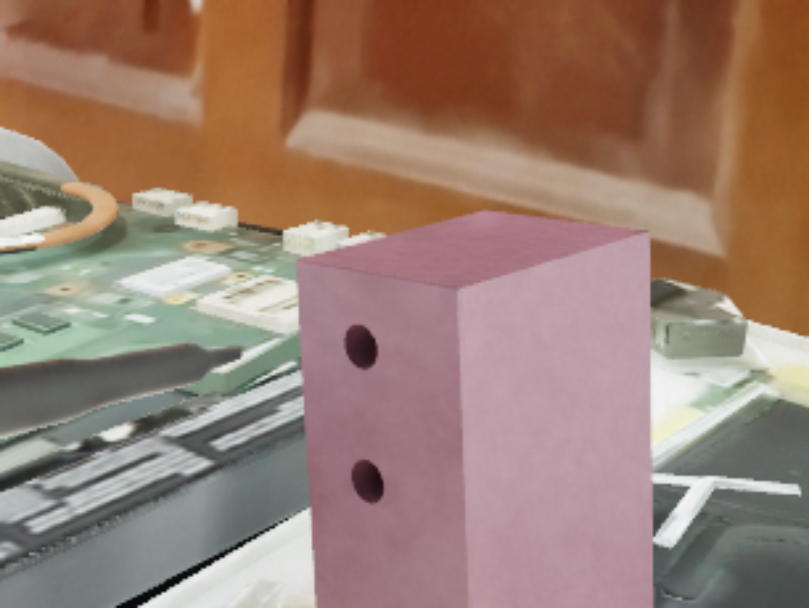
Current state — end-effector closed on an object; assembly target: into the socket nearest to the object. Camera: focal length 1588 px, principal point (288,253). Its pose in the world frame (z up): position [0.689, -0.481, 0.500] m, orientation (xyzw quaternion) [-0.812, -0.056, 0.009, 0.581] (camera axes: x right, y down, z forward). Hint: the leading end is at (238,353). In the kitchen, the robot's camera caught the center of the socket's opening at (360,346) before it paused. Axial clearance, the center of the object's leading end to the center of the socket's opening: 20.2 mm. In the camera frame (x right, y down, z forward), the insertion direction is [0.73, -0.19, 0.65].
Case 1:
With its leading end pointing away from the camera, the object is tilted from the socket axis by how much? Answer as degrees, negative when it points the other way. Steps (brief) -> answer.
Leading end at (238,353)
30 mm back along its center line: (16,399)
If it were straight, that would be at (17,420)
The difference has a component of 4.4 px toward the camera
At about 5.0 px/mm, that's 4.4 / 5.0 = 0.9 mm
Its rear end leans asin(0.9 / 30) = 2° that way, so its leading end points away from the camera
Final answer: +2
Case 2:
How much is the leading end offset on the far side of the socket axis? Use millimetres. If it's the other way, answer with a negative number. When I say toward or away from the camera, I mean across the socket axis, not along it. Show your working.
Leading end at (238,353), socket at (360,346)
Gap along the axis ≈ 20.2 mm
Pushed straight in, it lands at (362,316)
Its miss has a component of 10.3 px toward the camera
Scale that way ≈ 5.5 px/mm
Offset = 10.3 / 5.5 = 1.9 mm
Final answer: -1.9
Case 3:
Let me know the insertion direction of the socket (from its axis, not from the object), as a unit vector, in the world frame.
[0.66, 0.75, 0.00]
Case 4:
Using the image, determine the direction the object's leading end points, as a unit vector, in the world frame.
[0.67, 0.74, -0.07]
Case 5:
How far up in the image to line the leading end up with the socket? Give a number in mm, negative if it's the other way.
-3.6
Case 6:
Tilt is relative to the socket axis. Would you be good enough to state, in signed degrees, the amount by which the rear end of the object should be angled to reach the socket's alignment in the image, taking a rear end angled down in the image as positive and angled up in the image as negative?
+4°
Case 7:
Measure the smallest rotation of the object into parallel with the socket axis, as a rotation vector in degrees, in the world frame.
[3, -3, 1]
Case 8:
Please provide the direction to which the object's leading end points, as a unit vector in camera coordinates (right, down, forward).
[0.73, -0.11, 0.67]
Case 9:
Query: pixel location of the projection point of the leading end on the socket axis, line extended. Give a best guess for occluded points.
(237,386)
